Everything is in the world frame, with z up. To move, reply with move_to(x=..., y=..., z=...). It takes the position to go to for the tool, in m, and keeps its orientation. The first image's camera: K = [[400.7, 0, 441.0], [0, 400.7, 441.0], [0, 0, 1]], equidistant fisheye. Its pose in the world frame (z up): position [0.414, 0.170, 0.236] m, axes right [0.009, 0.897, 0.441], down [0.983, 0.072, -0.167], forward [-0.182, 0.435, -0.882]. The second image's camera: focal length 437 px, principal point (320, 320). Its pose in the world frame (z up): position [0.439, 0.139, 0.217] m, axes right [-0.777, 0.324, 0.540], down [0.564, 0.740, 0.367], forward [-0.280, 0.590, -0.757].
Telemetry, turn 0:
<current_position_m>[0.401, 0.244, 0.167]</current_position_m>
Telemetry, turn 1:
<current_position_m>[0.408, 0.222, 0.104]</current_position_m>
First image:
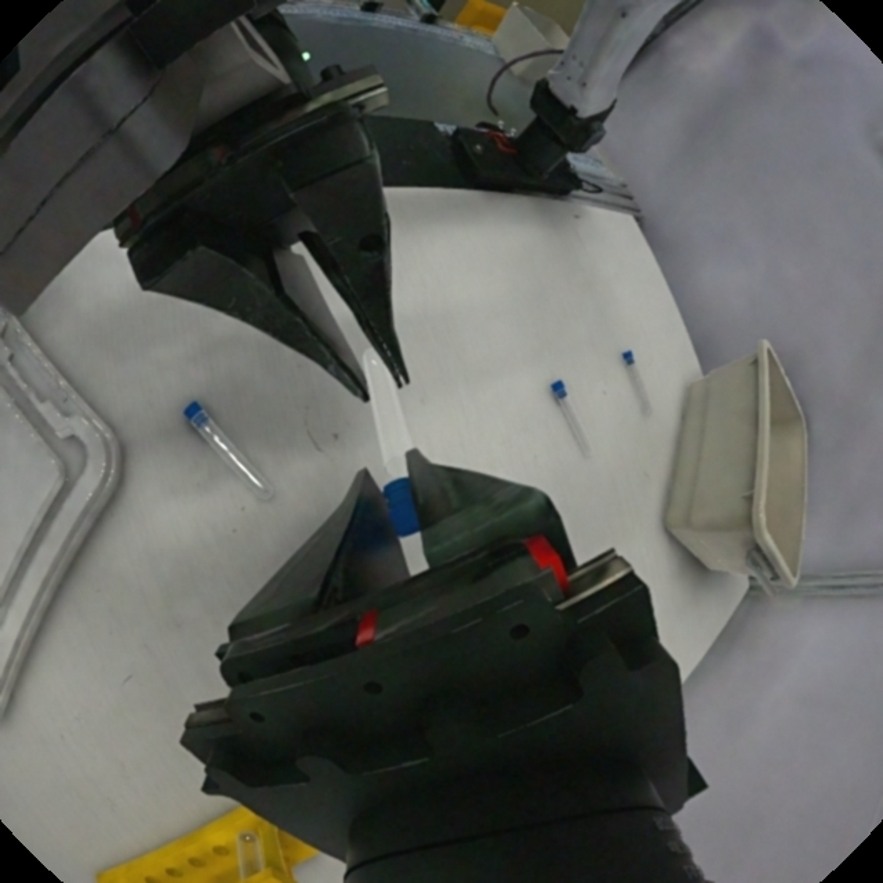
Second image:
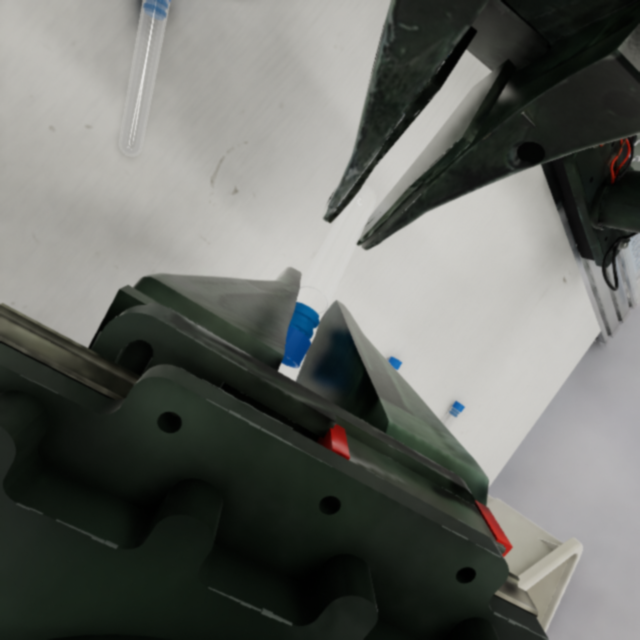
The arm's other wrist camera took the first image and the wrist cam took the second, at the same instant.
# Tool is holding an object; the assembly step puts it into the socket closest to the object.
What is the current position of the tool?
[0.408, 0.222, 0.104]
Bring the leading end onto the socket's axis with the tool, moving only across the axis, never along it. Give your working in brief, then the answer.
Now at [0.408, 0.222, 0.104]
Move by [0.003, 0.006, -0.004]
x: 0.408 + 0.003 = 0.411
y: 0.222 + 0.006 = 0.228
z: 0.104 - 0.004 = 0.100
Answer: move_to(x=0.411, y=0.228, z=0.100)
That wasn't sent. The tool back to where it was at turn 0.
move_to(x=0.401, y=0.244, z=0.167)
